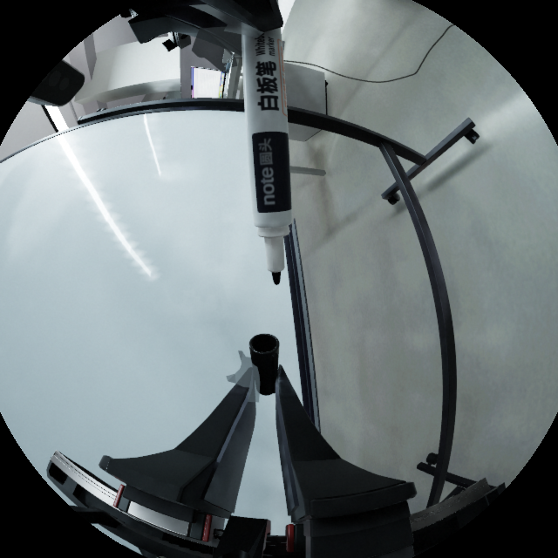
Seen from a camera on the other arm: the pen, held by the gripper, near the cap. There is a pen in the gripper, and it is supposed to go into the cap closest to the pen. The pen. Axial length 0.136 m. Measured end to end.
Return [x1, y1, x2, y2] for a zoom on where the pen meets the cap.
[170, 210, 370, 410]
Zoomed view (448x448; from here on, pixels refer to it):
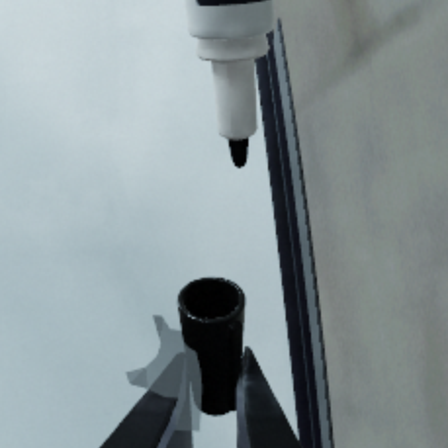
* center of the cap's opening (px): (211, 298)
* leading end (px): (240, 167)
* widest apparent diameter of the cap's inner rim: 56 px
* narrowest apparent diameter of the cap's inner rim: 38 px
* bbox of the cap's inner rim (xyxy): [183, 280, 239, 317]
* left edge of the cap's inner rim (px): (182, 297)
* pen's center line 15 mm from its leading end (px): (235, 93)
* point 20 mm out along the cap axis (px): (208, 218)
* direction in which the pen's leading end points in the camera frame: [0.05, 0.89, 0.45]
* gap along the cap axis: 27 mm
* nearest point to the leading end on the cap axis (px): (208, 186)
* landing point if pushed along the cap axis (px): (238, 275)
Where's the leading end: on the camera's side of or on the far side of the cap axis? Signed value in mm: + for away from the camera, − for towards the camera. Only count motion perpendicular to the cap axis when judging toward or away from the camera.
+7
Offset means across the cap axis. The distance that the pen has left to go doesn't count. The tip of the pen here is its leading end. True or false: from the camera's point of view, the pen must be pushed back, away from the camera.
False
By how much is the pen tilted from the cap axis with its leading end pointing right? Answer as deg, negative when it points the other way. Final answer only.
+4
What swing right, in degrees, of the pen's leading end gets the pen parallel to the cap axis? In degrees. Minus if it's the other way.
-4
